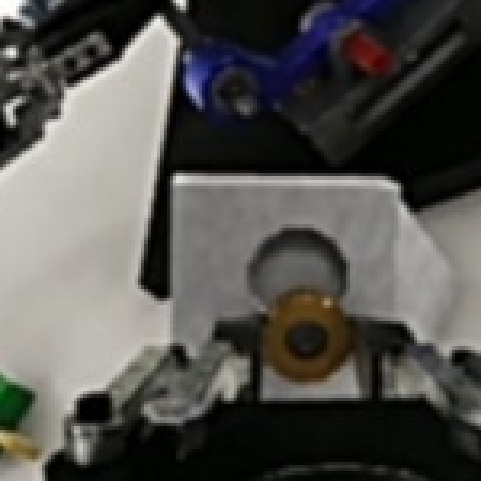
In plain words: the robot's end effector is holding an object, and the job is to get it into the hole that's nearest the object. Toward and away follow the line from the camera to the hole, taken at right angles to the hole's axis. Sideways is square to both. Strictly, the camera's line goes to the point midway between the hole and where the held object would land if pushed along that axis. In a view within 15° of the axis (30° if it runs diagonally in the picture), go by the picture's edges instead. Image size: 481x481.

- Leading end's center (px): (304, 328)
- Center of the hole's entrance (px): (297, 277)
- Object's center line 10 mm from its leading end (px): (306, 338)
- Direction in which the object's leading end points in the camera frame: [0.02, -0.13, 0.99]
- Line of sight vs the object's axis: 19°
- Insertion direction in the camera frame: [-0.06, -0.13, 0.99]
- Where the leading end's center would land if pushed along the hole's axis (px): (302, 322)
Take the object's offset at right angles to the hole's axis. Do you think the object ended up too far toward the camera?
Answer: No
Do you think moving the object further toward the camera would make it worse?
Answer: No
